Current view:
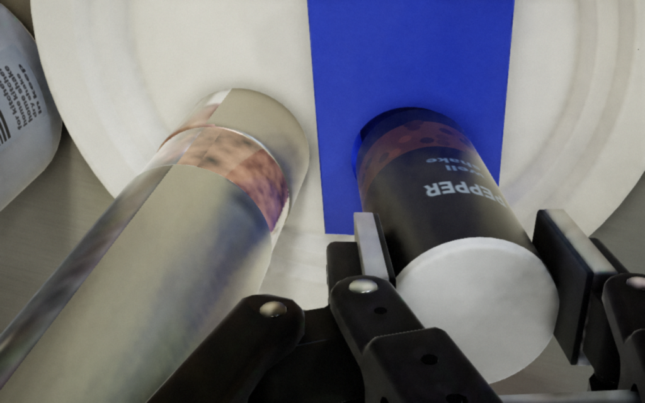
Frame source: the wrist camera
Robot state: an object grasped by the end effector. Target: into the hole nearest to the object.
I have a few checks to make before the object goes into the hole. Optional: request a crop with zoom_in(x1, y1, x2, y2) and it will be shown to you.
zoom_in(160, 0, 540, 380)
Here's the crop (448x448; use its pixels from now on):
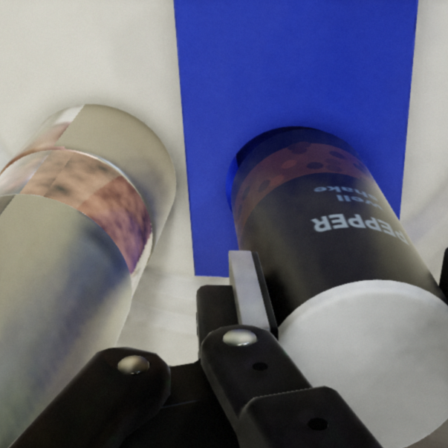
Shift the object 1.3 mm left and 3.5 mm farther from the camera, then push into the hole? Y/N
No. Swing the object's tail end 12 degrees left and 7 degrees farther from the camera, pivoting on its leading end. Then make that move, and slide it straight in.
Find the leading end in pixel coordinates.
[299, 194]
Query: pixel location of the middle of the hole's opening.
[295, 191]
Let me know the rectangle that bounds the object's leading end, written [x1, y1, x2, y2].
[230, 127, 368, 255]
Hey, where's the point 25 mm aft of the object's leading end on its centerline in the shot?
[314, 233]
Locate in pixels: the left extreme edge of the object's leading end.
[230, 190]
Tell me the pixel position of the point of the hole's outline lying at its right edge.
[367, 201]
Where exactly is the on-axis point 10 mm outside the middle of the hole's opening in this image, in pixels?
[293, 208]
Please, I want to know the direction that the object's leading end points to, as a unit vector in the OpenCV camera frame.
[-0.03, -0.45, 0.89]
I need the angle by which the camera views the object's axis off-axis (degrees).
25
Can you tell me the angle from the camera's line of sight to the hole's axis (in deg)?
29
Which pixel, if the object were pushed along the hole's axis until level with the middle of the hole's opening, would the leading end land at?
[301, 182]
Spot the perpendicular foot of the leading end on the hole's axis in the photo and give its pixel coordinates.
[294, 204]
